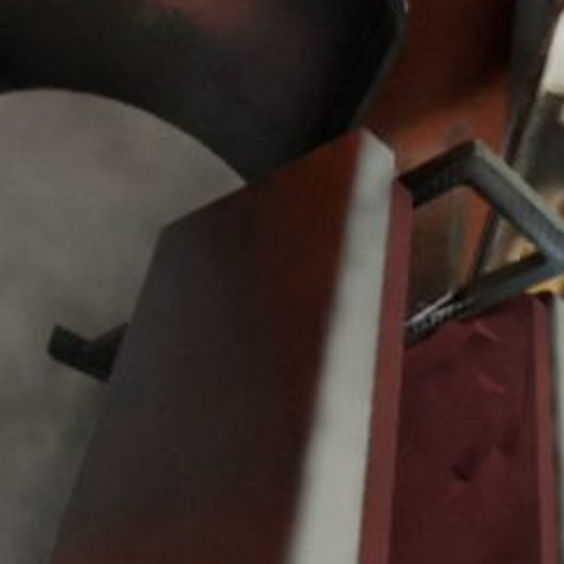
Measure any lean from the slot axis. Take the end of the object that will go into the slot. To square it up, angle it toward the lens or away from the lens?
Away from the lens
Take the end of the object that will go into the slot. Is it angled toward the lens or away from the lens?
Toward the lens
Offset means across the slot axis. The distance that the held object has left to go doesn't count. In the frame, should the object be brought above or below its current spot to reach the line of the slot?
Above
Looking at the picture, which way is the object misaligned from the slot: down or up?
Down
